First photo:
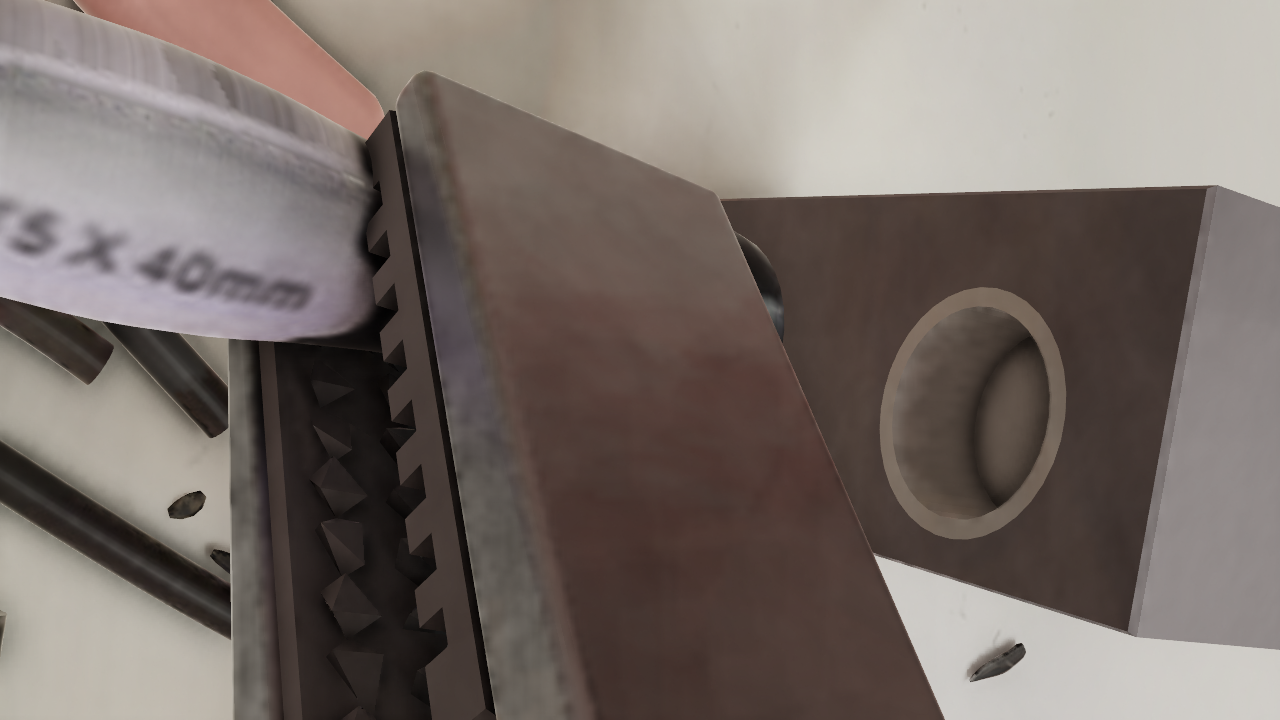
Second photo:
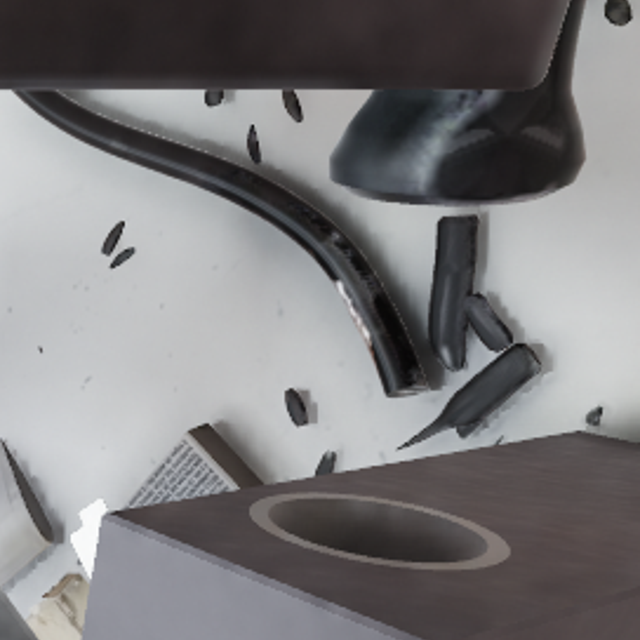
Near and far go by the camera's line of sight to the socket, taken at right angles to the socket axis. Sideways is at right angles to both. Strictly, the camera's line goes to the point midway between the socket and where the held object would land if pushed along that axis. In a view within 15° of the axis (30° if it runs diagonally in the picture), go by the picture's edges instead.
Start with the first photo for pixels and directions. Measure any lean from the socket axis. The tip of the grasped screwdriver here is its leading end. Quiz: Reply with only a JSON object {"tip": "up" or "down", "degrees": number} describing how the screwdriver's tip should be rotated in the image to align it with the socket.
{"tip": "up", "degrees": 3}

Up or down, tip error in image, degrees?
Down 3°

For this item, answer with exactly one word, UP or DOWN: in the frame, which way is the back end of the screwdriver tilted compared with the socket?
UP

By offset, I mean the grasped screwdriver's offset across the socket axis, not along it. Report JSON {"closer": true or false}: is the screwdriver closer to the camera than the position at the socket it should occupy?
{"closer": true}

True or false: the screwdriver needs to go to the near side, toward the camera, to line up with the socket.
False

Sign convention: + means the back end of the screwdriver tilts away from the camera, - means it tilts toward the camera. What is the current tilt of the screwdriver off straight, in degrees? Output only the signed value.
-8

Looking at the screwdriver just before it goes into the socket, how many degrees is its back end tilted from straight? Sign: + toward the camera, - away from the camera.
+8°

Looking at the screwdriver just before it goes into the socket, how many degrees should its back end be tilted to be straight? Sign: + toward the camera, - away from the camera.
-8°

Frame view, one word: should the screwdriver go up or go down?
down

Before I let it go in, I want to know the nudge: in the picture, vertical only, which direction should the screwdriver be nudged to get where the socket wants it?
Down

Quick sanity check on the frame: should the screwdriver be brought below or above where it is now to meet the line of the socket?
Below
